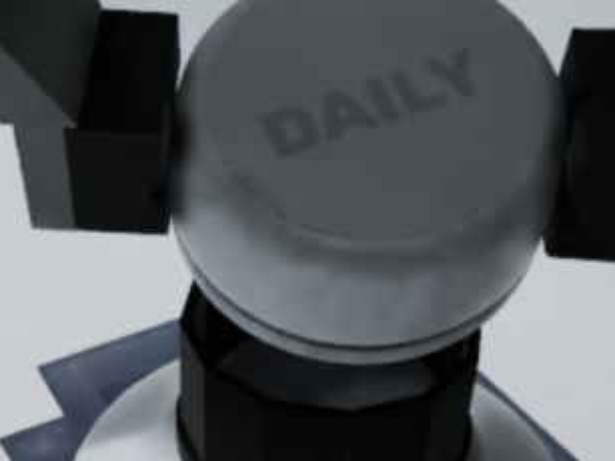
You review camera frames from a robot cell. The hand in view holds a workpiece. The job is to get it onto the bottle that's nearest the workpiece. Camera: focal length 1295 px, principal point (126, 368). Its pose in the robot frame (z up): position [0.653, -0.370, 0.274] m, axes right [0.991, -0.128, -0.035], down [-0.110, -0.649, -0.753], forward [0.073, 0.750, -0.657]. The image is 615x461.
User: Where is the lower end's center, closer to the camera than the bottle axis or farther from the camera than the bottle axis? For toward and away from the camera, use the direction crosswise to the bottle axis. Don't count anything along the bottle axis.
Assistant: farther

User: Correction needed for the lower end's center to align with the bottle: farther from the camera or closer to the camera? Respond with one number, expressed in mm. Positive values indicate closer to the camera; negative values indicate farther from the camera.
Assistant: 5

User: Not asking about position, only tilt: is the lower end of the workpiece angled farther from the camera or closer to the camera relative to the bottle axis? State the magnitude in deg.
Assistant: farther, 23 degrees

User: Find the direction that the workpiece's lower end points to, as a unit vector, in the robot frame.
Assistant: [0.09, 0.39, -0.92]

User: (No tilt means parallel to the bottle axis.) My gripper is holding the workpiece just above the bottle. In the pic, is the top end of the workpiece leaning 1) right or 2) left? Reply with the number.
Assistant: 1

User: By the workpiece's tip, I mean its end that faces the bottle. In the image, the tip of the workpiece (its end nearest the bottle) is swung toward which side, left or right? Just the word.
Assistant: left

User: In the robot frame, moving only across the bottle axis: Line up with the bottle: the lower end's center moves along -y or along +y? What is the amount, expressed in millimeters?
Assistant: -y, 4 mm

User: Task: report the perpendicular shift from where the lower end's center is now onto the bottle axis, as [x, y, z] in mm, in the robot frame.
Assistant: [-2.6, -4.0, 0.0]

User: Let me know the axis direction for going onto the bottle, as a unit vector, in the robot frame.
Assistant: [0.00, 0.00, -1.00]

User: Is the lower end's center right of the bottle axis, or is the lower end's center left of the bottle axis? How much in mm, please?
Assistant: right, 1 mm
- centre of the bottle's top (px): (330, 314)
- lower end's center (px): (352, 202)
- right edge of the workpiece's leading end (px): (539, 219)
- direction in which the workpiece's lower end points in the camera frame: [0.07, 0.43, 0.90]
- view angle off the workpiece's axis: 33 degrees
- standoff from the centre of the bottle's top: 12 mm
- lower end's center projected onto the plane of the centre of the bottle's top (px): (344, 291)
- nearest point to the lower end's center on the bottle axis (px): (338, 225)
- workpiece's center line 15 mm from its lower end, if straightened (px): (364, 80)
